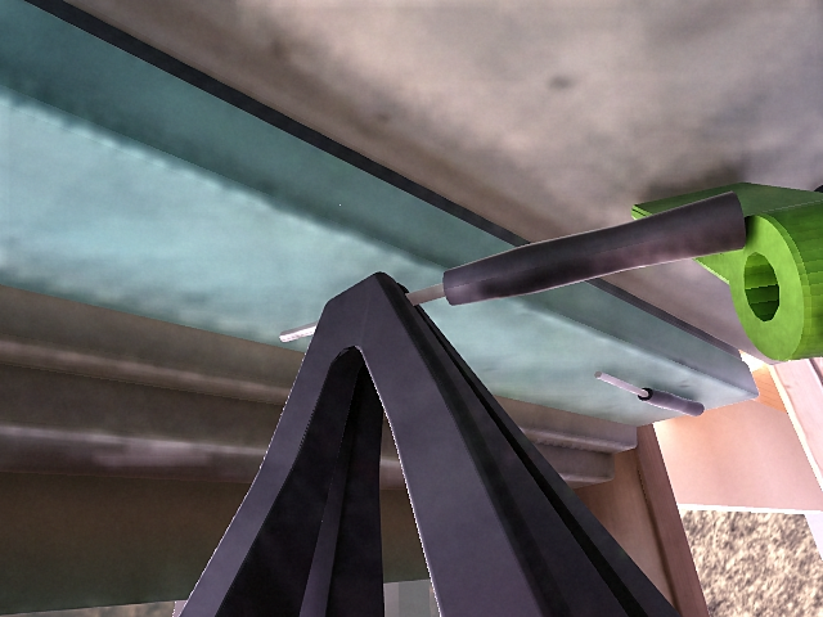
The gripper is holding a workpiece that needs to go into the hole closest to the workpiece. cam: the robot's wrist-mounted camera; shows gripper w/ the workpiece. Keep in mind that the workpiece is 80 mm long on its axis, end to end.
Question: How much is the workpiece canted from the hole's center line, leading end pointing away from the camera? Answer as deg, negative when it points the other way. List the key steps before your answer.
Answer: If it were straight, the workpiece would be seen about 69° from end-on
It's seen about 79° from end-on
Its tail end leans 79 - 69 = 10° away from the camera, so its leading end points towards the camera
Answer: -10
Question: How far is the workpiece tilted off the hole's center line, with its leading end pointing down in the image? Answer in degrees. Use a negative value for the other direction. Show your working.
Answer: Leading end at [736, 220]
50 mm back along its center line: [390, 291]
If it were straight, that would be at [367, 291]
The difference has a component of 0.3 px down in the image
At about 6.14 px/mm, that's 0.3 / 6.14 = 0.0 mm
Its tail end leans asin(0.0 / 50) = 0° that way
Answer: 0
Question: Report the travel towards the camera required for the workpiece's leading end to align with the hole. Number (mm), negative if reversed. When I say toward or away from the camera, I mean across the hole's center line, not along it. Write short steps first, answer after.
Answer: Leading end at [736, 220], hole at [760, 287]
Gap along the axis ≈ 0.7 mm
Pushed straight in, it lands at [743, 218]
Its miss has a component of 4.1 px away from the camera
Scale that way ≈ 3.78 px/mm
Offset = 4.1 / 3.78 = 1.1 mm
Answer: 1.1
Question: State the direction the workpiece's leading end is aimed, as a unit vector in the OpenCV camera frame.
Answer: [0.89, -0.16, -0.43]
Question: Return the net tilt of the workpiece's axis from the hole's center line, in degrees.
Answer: 10°
